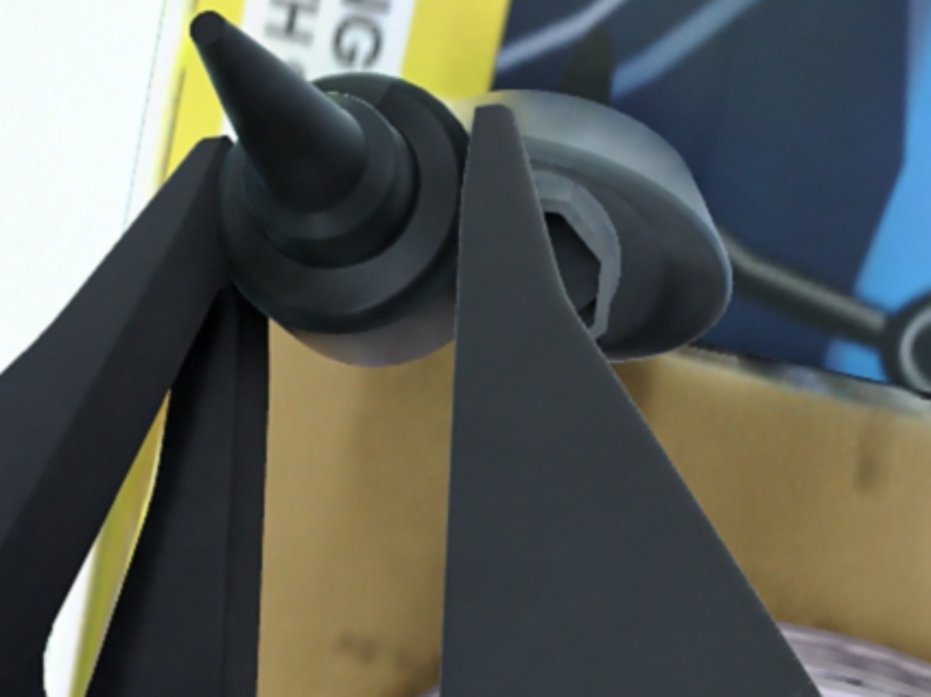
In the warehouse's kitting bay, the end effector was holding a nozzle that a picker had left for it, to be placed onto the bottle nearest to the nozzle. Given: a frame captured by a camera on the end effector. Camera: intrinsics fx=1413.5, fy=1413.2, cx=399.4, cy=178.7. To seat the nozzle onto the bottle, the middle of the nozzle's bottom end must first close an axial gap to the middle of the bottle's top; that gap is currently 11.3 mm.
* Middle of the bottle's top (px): (521, 284)
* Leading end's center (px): (381, 243)
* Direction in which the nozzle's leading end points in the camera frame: [0.22, 0.33, 0.92]
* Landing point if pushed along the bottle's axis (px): (397, 225)

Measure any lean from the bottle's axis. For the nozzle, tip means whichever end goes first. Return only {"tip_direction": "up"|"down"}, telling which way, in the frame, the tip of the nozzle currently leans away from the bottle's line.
{"tip_direction": "down"}

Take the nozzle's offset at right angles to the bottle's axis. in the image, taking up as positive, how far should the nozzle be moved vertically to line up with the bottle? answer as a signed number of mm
-6.3 mm
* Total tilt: 27°
